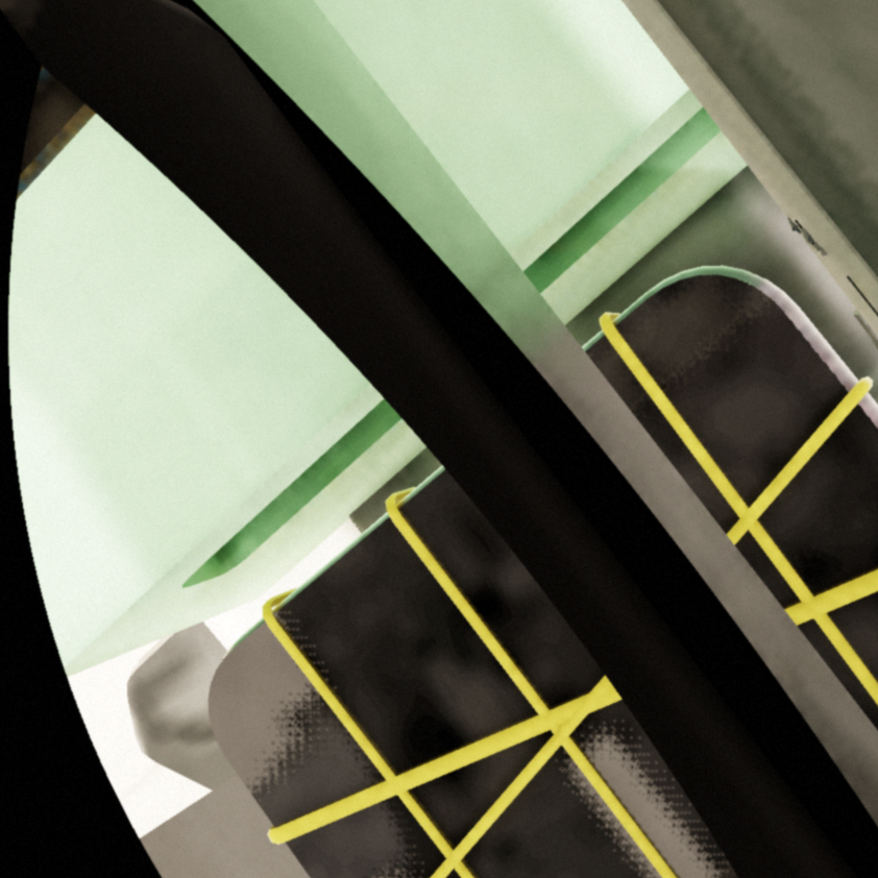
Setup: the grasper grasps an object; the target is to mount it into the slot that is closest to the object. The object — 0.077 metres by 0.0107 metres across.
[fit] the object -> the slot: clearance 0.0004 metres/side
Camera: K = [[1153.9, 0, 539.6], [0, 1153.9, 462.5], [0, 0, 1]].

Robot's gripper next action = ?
Move the object 8.0 mm to the right. Then slide it straight in.
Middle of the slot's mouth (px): (447, 360)
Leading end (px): (429, 467)
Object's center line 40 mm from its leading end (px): (675, 795)
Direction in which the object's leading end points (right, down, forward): [-0.60, -0.79, 0.11]
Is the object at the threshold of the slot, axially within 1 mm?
No
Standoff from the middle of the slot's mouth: 7.6 mm
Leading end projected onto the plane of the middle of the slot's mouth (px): (384, 408)
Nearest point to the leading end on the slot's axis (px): (492, 418)
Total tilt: 0°
